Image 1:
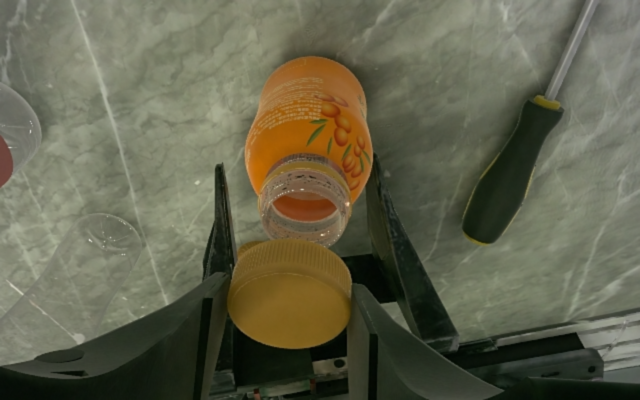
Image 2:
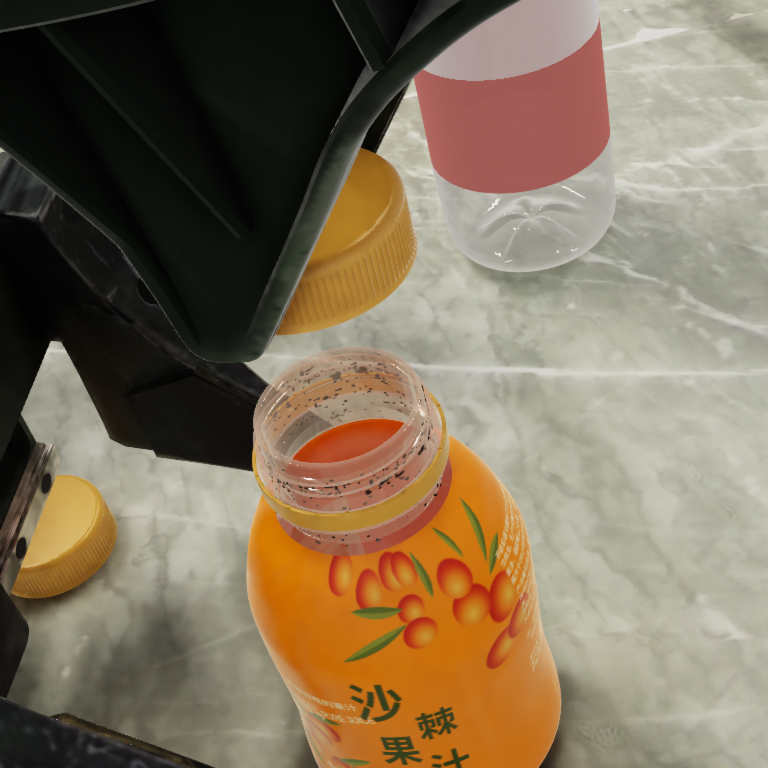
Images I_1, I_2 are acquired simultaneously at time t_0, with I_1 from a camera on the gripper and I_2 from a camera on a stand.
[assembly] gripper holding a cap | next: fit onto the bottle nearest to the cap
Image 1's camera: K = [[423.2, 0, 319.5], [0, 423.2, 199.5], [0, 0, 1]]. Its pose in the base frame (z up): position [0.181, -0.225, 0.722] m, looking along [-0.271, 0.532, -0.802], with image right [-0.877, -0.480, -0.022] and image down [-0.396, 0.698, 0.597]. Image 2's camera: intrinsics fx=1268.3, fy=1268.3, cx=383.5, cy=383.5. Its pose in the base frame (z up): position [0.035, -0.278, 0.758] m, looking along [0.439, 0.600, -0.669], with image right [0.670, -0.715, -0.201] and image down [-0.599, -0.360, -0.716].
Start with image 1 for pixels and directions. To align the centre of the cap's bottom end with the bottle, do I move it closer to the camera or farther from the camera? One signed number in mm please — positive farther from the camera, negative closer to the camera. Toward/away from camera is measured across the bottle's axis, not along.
+1.9
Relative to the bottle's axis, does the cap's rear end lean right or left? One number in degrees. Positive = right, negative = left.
-1
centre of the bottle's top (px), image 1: (303, 222)
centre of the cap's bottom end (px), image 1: (292, 282)
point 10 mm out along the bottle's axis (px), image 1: (302, 239)
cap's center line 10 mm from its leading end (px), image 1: (289, 306)
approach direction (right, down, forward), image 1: [0.02, -0.60, 0.80]
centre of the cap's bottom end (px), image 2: (307, 261)
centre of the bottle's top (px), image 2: (336, 404)
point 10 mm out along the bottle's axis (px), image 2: (324, 367)
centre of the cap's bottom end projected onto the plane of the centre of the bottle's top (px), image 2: (349, 397)
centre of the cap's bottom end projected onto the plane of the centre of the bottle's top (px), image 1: (298, 218)
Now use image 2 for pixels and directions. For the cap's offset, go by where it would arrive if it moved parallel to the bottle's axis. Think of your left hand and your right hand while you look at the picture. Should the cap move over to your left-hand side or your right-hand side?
It should move over to the left-hand side.
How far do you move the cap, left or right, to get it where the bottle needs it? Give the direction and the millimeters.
2.8 mm left
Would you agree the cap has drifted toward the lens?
No
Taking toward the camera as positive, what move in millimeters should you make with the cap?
0.8 mm
